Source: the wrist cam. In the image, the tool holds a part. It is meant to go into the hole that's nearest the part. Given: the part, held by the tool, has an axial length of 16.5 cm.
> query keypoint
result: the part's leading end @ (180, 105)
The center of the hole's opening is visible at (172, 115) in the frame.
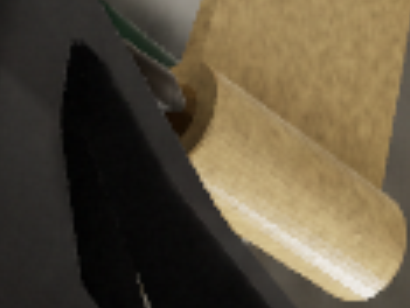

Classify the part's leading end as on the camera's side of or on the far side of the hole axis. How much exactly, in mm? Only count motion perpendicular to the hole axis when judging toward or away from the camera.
2.4 mm to the camera's side
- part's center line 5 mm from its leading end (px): (158, 90)
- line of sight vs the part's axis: 48°
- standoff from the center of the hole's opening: 1.4 mm
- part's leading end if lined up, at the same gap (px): (165, 110)
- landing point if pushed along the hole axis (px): (187, 110)
